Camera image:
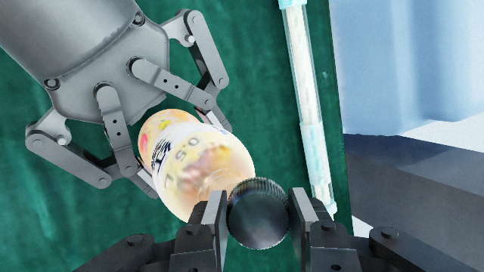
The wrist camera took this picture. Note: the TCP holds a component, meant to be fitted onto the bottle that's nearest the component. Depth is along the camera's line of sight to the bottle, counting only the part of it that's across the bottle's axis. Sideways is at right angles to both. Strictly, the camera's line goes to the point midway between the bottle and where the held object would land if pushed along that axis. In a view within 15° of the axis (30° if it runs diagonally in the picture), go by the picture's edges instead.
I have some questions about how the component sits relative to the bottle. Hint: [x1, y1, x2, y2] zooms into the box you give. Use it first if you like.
[190, 140, 310, 260]
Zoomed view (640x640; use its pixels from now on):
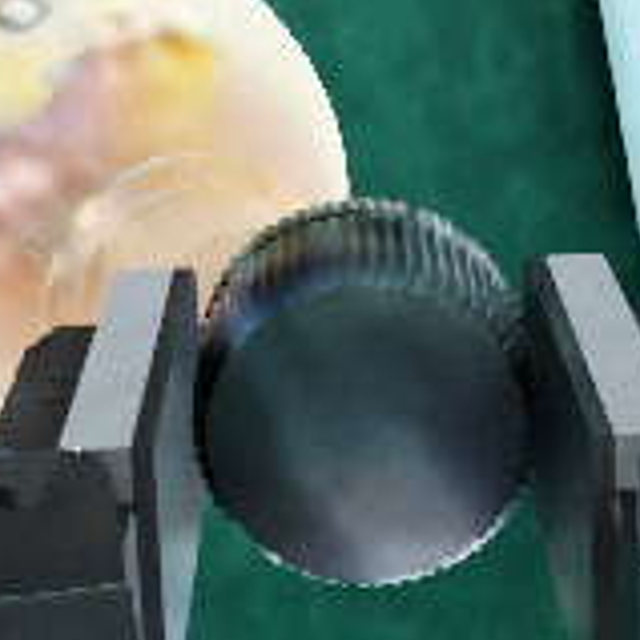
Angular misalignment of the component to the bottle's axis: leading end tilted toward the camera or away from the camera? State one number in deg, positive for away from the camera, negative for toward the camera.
16
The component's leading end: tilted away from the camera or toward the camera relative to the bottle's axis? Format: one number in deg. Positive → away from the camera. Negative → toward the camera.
16
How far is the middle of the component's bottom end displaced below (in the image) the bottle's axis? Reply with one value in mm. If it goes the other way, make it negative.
-7
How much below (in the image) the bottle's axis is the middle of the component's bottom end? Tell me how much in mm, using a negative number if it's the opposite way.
-7
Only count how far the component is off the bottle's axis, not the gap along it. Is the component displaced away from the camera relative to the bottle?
Yes
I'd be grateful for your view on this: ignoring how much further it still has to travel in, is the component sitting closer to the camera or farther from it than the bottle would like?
farther
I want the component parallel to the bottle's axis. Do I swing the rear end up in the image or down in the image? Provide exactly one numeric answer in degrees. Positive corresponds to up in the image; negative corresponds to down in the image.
18
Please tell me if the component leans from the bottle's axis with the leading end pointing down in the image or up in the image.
up
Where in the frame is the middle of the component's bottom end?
[361, 351]
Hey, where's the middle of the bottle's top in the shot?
[249, 353]
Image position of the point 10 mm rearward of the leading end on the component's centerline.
[364, 399]
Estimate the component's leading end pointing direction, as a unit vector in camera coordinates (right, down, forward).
[0.02, -0.20, 0.98]
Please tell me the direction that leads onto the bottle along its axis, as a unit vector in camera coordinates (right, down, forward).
[-0.38, -0.17, 0.91]
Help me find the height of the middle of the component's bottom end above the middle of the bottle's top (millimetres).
9 mm
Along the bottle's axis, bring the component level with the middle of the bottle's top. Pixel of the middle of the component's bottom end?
[323, 319]
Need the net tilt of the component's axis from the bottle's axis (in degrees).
23°
